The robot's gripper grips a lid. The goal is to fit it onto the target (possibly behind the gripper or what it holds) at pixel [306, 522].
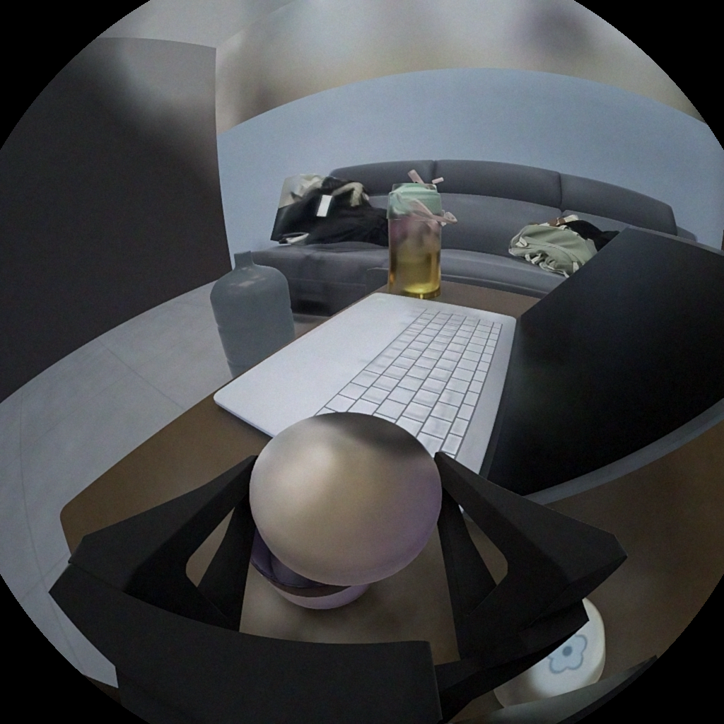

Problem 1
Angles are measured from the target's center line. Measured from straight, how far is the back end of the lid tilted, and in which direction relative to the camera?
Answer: 5°, toward the camera
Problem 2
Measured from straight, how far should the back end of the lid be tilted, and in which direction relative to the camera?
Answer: 5°, away from the camera
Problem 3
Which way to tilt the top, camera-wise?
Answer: Away from the camera.
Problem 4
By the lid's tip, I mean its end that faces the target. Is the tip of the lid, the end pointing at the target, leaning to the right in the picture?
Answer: No
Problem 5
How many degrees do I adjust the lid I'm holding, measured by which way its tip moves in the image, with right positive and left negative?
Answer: 4°
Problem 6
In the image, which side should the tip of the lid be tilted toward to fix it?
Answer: Right
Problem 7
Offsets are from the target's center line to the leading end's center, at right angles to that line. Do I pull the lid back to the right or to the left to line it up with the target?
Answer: left
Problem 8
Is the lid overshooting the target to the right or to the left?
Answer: right
